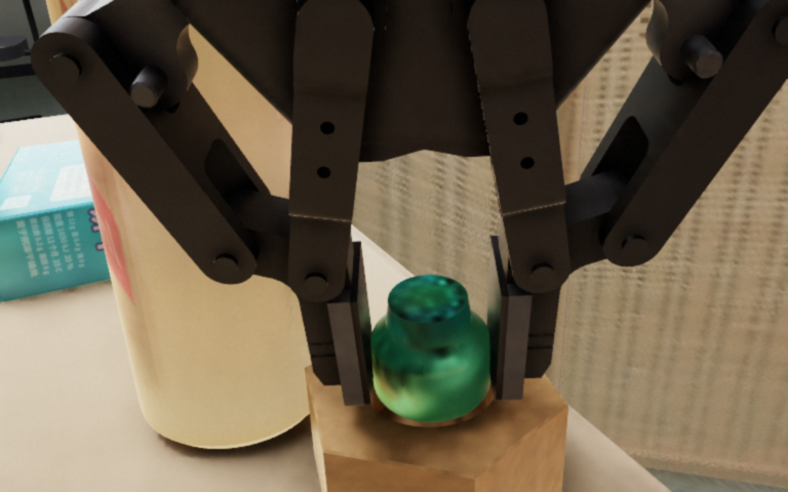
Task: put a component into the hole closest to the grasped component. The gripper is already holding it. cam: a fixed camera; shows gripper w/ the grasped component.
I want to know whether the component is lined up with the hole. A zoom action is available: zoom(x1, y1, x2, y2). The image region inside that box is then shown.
zoom(300, 250, 530, 480)
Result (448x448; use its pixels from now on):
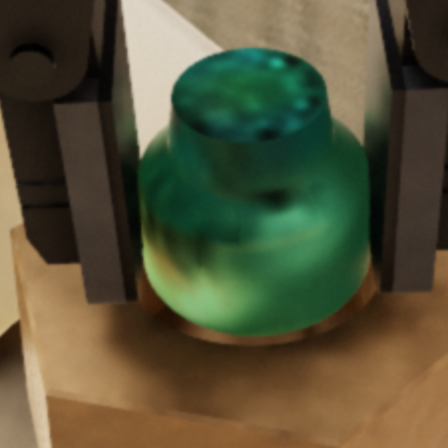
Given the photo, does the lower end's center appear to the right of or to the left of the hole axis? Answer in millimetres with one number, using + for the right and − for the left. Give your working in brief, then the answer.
Lower end at (256, 254), hole at (252, 261)
Gap along the axis ≈ 2.4 mm
Pushed straight in, it lands at (257, 269)
Its miss has a component of 4.7 px to the right
Scale that way ≈ 7.1 px/mm
Offset = 4.7 / 7.1 = 0.7 mm
Answer: +0.7
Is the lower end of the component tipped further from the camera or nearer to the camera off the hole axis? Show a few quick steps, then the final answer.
Lower end at (256, 254)
20 mm back along its center line: (250, 142)
If it were straight, that would be at (254, 130)
The difference has a component of 11.0 px nearer to the camera
At about 3.89 px/mm, that's 11.0 / 3.89 = 2.8 mm
Its top leans asin(2.8 / 20) = 8° that way, so its lower end points further from the camera
Answer: Further
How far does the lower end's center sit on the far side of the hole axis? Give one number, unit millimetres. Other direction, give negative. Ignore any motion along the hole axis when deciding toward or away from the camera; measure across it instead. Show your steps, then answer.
Lower end at (256, 254), hole at (252, 261)
Gap along the axis ≈ 2.4 mm
Pushed straight in, it lands at (257, 269)
Its miss has a component of 7.7 px nearer to the camera
Scale that way ≈ 4.27 px/mm
Offset = 7.7 / 4.27 = 1.8 mm
Answer: -1.8
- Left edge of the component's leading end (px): (144, 258)
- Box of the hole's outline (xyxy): [124, 191, 381, 345]
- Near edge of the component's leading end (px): (259, 340)
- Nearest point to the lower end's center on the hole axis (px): (252, 247)
